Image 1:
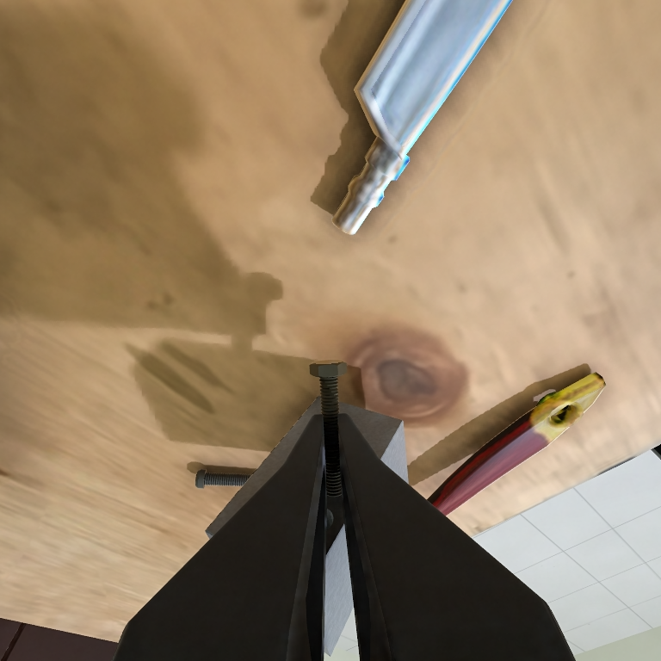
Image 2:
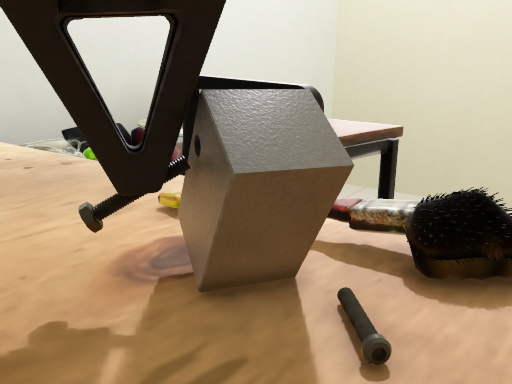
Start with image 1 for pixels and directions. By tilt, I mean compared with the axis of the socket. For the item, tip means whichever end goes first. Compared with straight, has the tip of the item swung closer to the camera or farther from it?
closer
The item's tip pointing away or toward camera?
toward
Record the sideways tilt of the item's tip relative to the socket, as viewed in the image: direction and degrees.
Left, 12.2°
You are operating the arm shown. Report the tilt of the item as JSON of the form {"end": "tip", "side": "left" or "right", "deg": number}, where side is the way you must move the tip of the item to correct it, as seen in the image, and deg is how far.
{"end": "tip", "side": "right", "deg": 12.2}
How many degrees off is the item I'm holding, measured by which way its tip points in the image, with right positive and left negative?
-12.2°
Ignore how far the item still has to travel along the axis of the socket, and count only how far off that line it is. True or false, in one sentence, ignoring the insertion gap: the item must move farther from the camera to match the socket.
False, it must not move farther from the camera.
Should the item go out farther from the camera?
No
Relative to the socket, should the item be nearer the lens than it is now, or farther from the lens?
Nearer
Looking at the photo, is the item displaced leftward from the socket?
No
